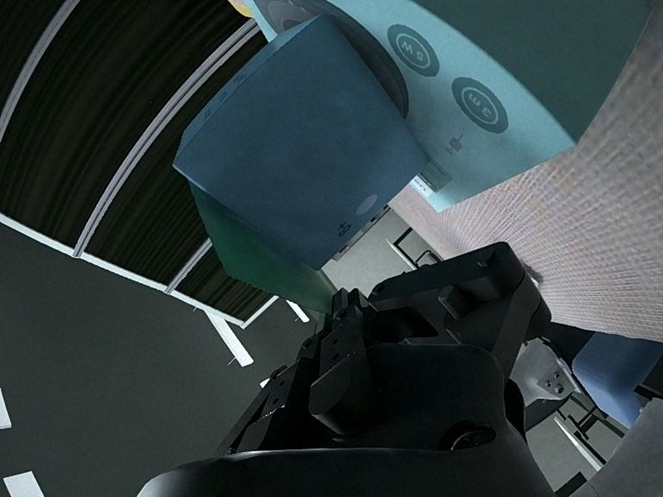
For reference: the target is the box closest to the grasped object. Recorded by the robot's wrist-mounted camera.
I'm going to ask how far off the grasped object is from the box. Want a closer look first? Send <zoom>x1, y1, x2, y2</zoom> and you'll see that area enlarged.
<zoom>80, 157, 420, 497</zoom>
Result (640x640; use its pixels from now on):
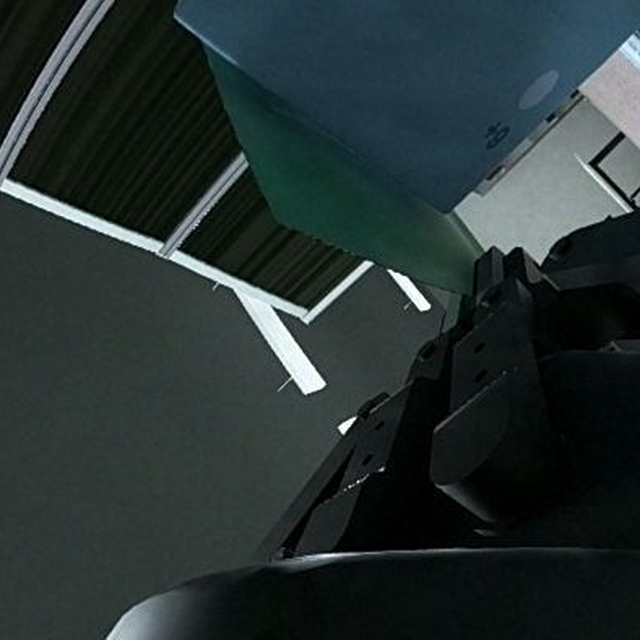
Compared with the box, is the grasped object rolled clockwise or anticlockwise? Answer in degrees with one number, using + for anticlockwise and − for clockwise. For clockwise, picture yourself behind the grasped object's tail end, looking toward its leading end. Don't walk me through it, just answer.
-12
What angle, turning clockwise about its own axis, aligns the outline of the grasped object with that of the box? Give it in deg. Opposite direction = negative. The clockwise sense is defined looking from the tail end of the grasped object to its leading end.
-12
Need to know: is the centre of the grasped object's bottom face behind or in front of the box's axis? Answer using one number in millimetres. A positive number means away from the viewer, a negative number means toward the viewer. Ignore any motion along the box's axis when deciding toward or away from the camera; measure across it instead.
-6.4
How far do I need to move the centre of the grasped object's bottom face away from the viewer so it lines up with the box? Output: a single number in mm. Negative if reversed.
6.4
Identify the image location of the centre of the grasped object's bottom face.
(370, 158)
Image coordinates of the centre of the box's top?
(305, 76)
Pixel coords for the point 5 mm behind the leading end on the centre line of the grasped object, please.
(358, 172)
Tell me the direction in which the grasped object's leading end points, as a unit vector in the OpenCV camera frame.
[0.70, -0.70, -0.12]
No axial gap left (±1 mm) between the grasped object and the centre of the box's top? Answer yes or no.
No
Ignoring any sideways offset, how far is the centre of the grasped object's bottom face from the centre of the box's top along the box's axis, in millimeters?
3.0 mm
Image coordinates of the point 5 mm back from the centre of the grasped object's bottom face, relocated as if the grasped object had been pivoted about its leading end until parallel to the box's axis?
(358, 171)
